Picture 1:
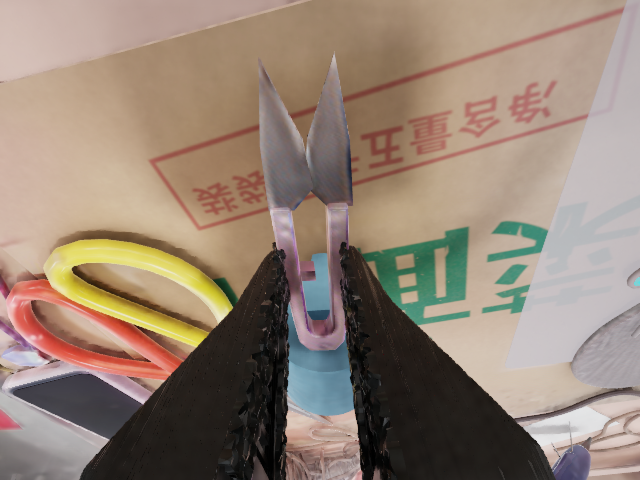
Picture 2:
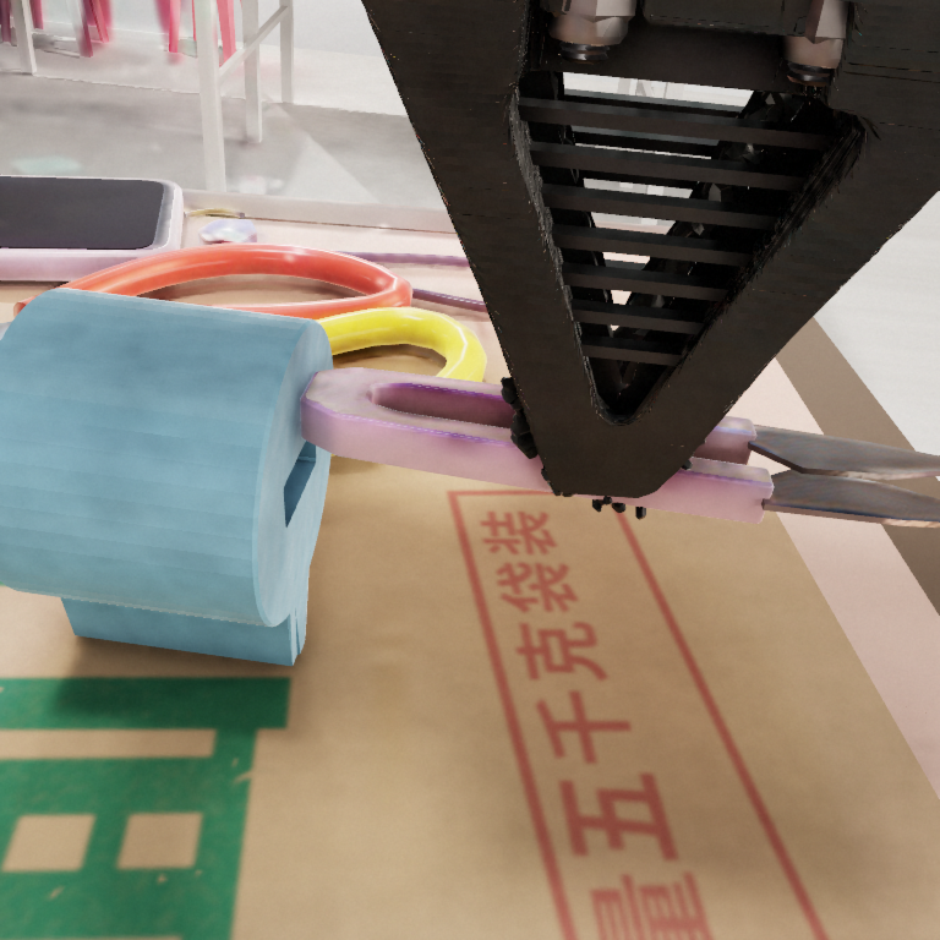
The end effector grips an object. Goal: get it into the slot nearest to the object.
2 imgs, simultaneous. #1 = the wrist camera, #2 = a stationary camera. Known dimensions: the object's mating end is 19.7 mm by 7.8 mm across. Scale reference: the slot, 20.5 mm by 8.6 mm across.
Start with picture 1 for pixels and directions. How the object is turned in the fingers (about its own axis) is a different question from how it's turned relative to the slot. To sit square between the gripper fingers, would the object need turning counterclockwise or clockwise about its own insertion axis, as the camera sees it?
Counterclockwise
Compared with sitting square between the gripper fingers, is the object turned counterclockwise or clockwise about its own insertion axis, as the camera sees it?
Clockwise
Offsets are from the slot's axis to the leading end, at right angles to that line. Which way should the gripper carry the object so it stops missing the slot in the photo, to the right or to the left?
It should carry it to the right.
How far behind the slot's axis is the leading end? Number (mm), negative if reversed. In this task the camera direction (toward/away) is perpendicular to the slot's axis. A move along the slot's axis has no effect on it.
-11.4
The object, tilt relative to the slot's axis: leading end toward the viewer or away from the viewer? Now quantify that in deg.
Toward, 1°
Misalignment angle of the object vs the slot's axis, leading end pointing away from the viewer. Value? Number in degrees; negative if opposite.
-1
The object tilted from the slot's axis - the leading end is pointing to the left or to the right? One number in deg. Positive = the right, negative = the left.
1
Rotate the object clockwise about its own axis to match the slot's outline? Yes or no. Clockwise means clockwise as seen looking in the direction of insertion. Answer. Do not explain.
No
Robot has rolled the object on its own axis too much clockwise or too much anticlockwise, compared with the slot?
clockwise
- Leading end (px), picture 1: (321, 342)
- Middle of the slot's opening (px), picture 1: (326, 318)
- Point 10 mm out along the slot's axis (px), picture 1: (325, 303)
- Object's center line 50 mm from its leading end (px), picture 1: (313, 253)
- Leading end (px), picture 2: (306, 404)
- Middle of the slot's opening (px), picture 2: (301, 473)
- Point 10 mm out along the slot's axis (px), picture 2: (363, 482)
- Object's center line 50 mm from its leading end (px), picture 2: (629, 449)
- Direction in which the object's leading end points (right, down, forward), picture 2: [-0.99, -0.14, 0.02]
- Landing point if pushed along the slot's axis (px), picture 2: (304, 403)
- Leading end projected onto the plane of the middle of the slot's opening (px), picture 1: (321, 342)
